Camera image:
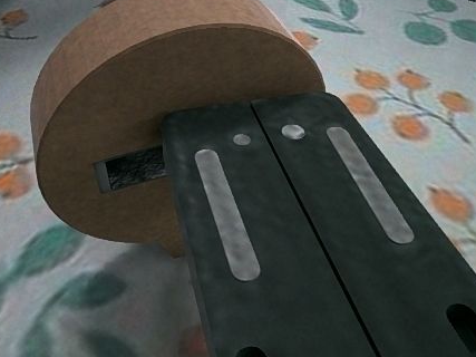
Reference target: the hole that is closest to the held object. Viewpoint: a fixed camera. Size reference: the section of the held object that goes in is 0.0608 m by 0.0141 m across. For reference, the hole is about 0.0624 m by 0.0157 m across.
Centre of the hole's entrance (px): (193, 153)
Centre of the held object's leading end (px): (247, 116)
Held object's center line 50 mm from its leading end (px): (303, 232)
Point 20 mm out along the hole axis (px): (211, 195)
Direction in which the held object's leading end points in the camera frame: [-0.22, -0.59, 0.78]
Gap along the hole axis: 4.5 mm
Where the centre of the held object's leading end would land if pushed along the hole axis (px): (242, 108)
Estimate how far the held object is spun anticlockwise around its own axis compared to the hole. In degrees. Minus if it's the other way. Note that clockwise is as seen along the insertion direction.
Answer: -2
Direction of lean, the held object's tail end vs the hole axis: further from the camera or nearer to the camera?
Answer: Nearer
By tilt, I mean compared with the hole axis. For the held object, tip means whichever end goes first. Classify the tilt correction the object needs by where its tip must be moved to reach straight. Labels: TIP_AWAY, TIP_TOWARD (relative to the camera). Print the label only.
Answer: TIP_TOWARD
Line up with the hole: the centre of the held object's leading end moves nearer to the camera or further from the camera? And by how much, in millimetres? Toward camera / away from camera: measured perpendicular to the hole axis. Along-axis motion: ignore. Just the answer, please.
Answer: Further, 10.0 mm
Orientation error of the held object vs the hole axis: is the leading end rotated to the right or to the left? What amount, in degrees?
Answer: Right, 4°
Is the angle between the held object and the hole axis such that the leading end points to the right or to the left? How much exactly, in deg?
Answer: Right, 4°
